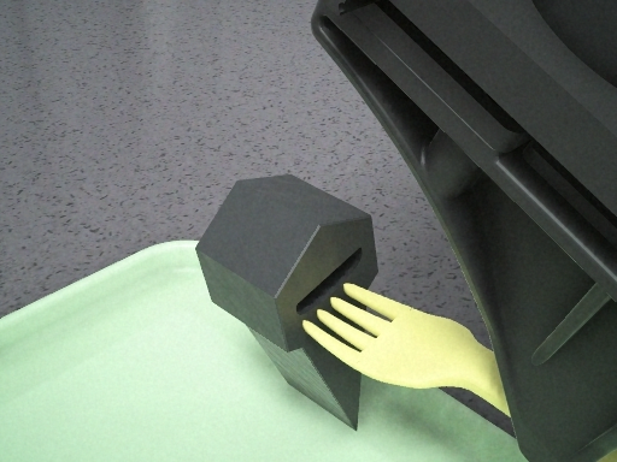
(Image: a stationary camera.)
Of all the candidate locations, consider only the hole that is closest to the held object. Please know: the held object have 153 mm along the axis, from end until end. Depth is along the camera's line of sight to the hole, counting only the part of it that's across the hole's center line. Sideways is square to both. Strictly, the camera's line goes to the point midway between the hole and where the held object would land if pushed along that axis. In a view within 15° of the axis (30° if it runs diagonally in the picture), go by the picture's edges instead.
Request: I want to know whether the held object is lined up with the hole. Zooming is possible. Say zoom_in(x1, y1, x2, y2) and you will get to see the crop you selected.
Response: zoom_in(190, 102, 550, 462)
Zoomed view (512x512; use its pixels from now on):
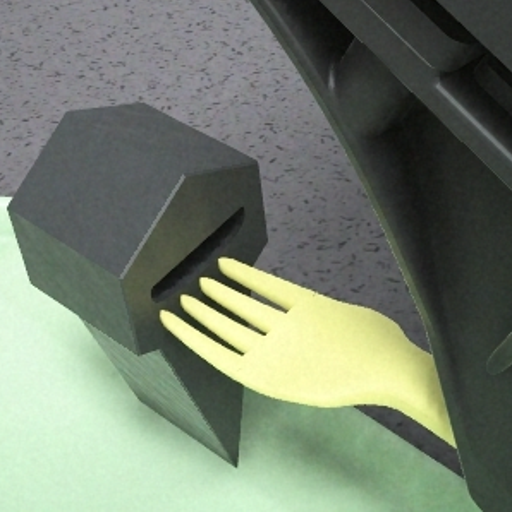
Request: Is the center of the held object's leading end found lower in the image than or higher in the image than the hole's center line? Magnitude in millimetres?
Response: lower, 6.3 mm
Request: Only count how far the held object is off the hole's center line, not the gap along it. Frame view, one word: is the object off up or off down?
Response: down
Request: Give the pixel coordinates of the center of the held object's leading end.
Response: [191, 289]
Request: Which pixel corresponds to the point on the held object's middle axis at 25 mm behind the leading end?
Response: [284, 345]
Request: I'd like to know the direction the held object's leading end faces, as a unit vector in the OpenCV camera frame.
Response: [-0.72, -0.40, 0.57]
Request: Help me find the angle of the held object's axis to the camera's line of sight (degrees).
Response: 59 degrees
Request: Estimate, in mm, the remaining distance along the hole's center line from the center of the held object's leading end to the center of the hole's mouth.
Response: 0.7 mm
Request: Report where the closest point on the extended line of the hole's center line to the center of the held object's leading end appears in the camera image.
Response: [202, 260]
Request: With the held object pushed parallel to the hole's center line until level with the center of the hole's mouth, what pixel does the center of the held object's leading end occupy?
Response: [189, 288]
